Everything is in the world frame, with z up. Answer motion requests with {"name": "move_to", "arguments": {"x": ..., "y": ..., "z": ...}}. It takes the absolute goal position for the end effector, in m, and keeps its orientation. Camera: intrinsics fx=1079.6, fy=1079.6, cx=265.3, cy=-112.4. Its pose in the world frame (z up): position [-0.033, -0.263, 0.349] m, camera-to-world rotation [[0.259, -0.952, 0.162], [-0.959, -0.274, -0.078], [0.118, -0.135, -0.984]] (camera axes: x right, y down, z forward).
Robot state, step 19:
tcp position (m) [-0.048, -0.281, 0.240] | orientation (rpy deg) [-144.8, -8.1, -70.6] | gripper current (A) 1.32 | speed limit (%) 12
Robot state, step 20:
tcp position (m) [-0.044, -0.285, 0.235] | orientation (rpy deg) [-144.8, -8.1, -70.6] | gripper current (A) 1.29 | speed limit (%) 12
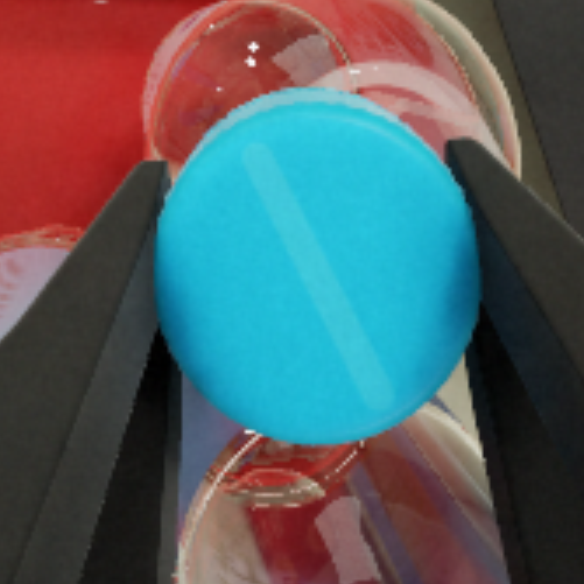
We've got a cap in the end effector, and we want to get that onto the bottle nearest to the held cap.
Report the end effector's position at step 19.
[-0.048, -0.281, 0.240]

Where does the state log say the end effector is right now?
[-0.044, -0.285, 0.235]

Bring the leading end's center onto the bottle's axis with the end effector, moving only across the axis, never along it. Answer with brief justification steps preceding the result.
Now at [-0.044, -0.285, 0.235]
Move by [0.005, -0.013, 0.000]
x: -0.044 + 0.005 = -0.039
y: -0.285 - 0.013 = -0.298
z: 0.235 + 0.000 = 0.235
Final answer: {"name": "move_to", "arguments": {"x": -0.039, "y": -0.298, "z": 0.235}}

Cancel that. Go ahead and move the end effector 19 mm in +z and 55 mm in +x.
{"name": "move_to", "arguments": {"x": 0.011, "y": -0.285, "z": 0.254}}

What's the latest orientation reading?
[-144.8, -8.1, -70.6]
